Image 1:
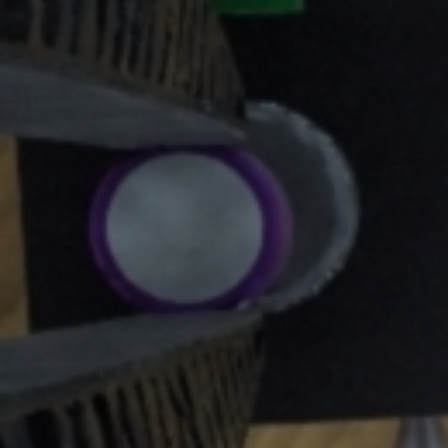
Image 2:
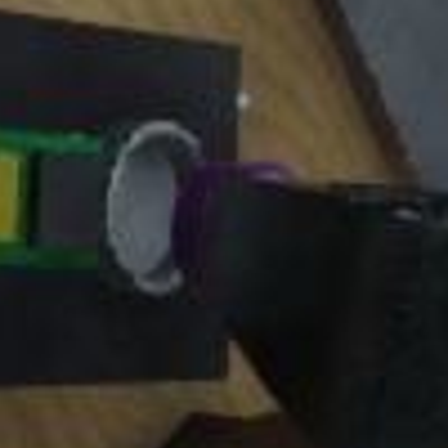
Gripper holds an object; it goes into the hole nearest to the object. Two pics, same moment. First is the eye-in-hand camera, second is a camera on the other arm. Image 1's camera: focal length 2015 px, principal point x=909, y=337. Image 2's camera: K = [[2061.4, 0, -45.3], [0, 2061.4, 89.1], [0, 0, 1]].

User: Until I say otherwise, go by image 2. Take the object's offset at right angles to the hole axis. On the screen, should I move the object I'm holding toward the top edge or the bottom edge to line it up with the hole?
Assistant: top

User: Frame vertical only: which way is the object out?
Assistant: Toward the bottom
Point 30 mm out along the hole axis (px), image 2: x=353, y=214

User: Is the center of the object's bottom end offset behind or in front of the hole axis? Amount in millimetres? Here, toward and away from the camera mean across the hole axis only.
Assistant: 1.9 mm behind

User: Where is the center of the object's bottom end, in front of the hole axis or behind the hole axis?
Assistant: Behind
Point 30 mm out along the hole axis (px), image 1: x=186, y=211
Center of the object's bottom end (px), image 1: x=203, y=228
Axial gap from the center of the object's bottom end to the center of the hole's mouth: 6.8 mm
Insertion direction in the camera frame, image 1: [-0.16, -0.07, 0.98]
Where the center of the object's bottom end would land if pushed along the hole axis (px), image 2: x=170, y=228
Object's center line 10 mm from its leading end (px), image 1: x=185, y=227
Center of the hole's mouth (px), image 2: x=162, y=207
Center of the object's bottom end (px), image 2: x=211, y=230
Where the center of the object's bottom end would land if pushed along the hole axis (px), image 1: x=215, y=227
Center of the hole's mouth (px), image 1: x=241, y=208
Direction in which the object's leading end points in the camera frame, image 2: [-0.70, 0.02, 0.72]
